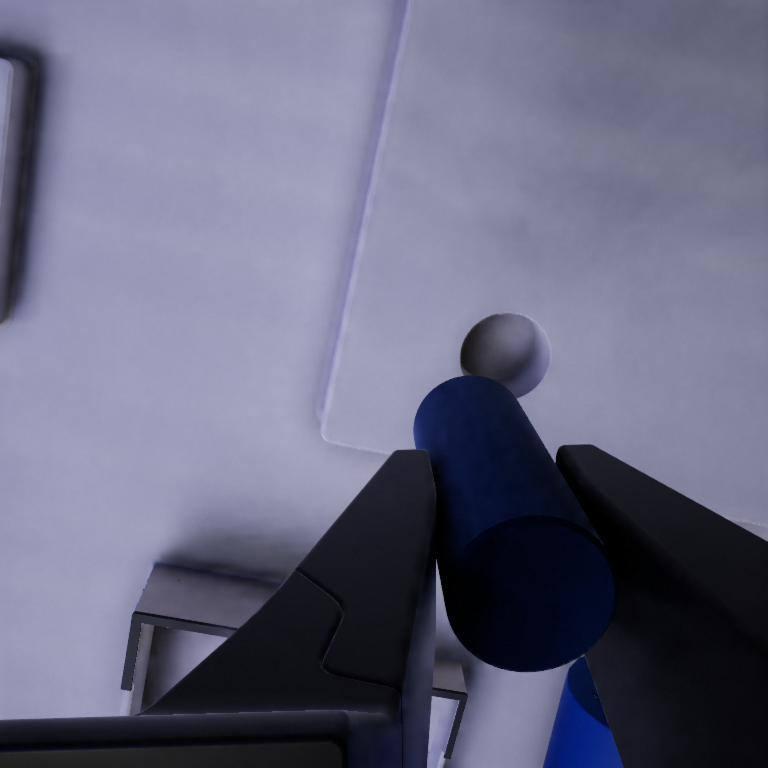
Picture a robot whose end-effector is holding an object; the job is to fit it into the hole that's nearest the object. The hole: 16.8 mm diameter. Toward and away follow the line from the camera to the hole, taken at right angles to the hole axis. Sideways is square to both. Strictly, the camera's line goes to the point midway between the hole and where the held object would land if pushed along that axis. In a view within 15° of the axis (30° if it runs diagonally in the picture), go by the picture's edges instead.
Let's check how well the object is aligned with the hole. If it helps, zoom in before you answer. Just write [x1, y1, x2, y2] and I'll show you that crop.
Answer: [270, 140, 690, 560]
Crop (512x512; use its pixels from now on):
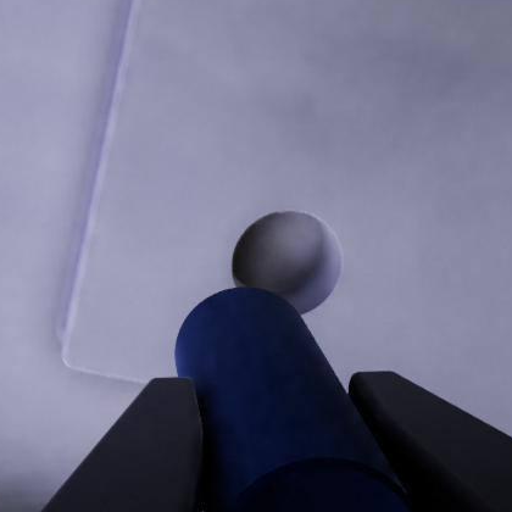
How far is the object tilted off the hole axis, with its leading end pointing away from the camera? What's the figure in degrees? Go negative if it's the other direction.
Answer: +1
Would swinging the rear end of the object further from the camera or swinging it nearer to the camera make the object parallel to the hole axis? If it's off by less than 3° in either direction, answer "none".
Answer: none
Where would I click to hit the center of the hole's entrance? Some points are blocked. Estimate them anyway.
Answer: [287, 264]
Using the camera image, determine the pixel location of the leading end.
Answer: [242, 351]
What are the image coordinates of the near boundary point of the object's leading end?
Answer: [211, 293]
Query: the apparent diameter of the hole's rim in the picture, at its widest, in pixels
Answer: 110 px
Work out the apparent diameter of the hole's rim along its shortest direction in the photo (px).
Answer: 104 px
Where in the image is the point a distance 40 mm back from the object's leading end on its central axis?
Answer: [299, 504]
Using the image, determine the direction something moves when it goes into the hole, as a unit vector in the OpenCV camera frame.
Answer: [-0.04, -0.28, 0.96]
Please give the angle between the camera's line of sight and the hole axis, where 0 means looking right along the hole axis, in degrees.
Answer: 18°
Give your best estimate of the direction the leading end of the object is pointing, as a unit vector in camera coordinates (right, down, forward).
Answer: [-0.03, -0.27, 0.96]
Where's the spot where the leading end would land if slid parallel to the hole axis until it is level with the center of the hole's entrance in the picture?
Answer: [209, 266]
